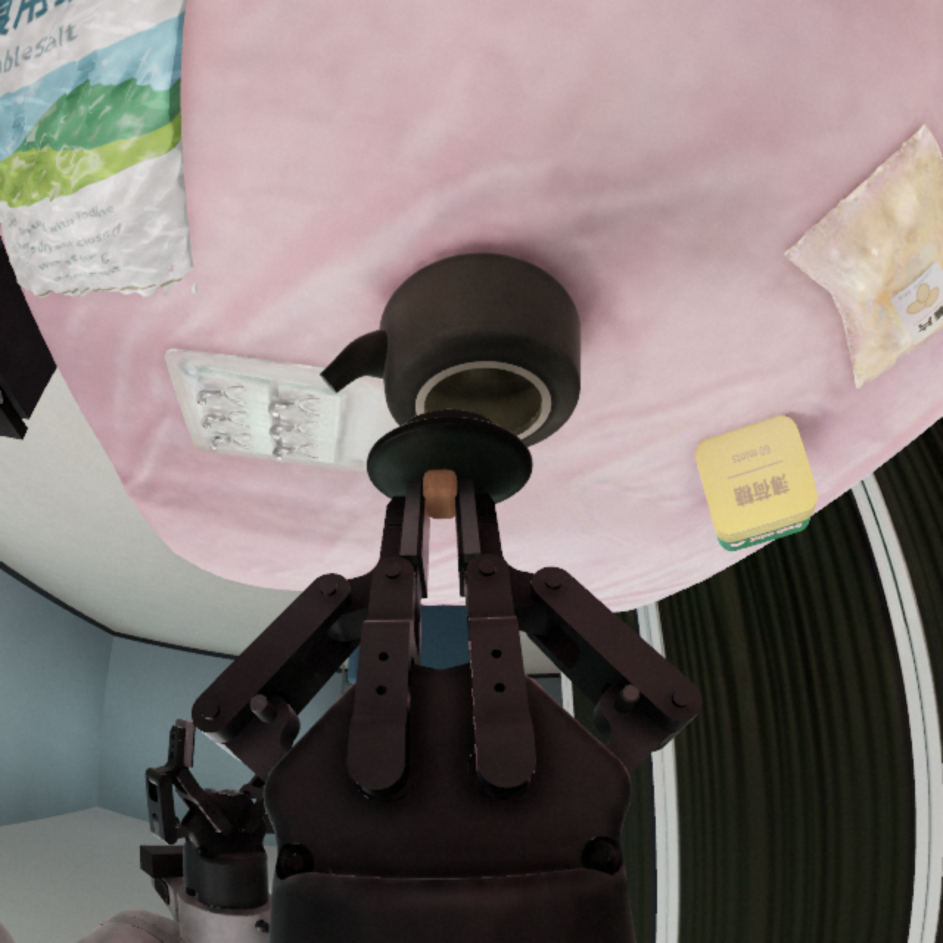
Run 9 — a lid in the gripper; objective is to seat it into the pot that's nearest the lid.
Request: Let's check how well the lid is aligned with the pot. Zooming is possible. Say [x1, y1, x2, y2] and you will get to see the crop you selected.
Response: [340, 290, 630, 580]
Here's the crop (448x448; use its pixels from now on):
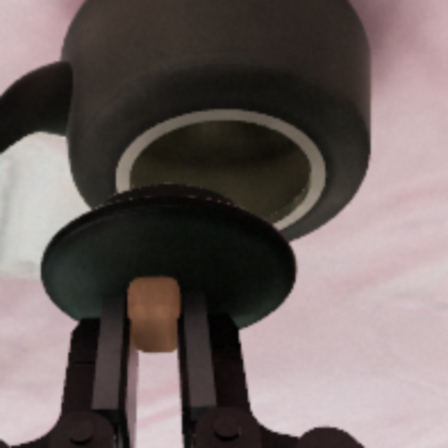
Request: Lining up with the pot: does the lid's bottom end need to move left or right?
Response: right
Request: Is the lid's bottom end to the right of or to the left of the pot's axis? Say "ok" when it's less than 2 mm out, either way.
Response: left
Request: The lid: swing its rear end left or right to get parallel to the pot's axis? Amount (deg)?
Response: left, 0.6°
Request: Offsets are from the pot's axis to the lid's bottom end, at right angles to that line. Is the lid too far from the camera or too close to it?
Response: Too close to the camera, by 10.9 mm.
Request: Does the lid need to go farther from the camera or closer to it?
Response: Farther from the camera, by 10.9 mm.
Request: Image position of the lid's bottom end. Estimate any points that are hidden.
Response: [168, 238]
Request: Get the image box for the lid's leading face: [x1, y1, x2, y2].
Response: [82, 182, 254, 283]
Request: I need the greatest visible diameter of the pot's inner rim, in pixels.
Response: 183 px
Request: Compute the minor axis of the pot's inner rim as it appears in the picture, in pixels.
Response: 116 px
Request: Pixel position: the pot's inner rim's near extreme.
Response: [222, 119]
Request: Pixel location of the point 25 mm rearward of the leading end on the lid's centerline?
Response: [169, 328]
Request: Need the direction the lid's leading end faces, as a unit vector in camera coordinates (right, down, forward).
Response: [-0.03, -0.85, 0.53]
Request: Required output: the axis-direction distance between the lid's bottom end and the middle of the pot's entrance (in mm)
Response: 25.4 mm
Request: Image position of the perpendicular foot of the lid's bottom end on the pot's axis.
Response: [224, 261]
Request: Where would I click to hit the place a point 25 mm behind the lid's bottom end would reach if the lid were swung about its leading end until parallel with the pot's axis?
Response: [168, 329]
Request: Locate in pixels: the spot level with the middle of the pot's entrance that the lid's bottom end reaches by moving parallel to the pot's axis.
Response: [169, 159]
